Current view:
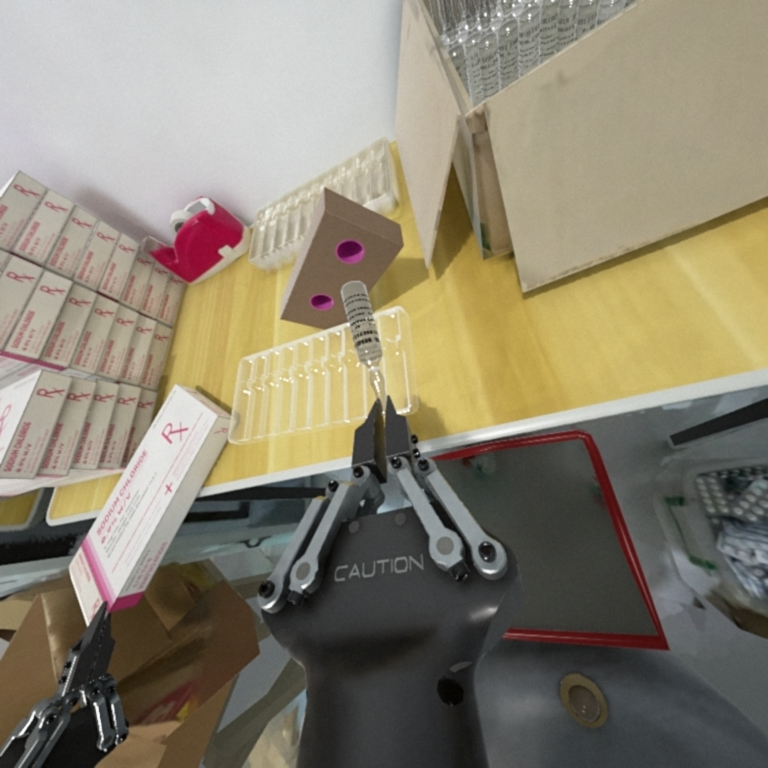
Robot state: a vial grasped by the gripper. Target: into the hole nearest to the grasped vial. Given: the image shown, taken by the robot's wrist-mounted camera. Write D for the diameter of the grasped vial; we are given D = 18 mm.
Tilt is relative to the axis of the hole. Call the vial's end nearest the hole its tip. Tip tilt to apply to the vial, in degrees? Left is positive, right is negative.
-9.9°
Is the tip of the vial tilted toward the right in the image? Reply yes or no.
no
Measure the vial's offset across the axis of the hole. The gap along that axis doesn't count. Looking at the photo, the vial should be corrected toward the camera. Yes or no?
Yes
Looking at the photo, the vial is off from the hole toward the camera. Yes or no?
No
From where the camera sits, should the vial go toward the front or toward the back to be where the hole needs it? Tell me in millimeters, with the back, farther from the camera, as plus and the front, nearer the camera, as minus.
-6 mm
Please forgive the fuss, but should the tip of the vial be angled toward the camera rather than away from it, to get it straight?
No
